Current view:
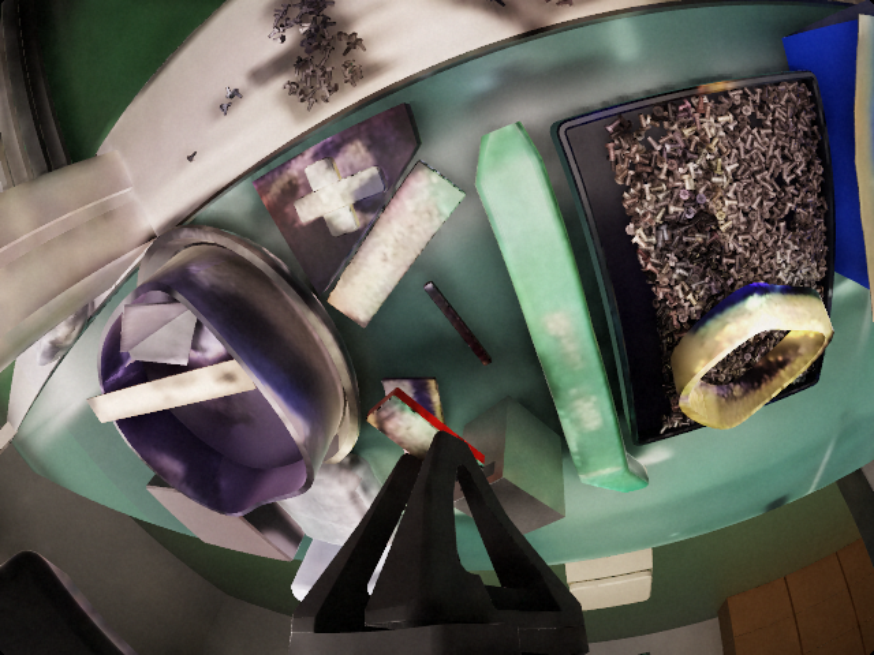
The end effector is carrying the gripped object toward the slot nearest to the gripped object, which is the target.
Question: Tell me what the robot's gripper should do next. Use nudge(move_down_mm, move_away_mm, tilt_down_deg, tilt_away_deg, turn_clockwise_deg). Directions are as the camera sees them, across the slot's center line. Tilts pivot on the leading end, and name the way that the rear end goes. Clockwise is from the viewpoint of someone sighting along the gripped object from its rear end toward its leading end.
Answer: nudge(0.1, -1.7, 2, 1, 3)
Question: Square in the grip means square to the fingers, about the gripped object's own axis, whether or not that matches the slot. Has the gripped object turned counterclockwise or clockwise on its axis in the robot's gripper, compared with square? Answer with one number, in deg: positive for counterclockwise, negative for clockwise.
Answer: +0.1
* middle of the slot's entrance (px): [477, 476]
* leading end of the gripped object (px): [468, 470]
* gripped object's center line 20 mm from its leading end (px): [433, 444]
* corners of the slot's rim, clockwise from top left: [462, 478], [495, 460], [493, 474], [460, 491]
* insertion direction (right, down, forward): [0.75, 0.63, 0.21]
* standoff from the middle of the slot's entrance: 4.1 mm
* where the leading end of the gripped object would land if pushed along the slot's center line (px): [475, 475]
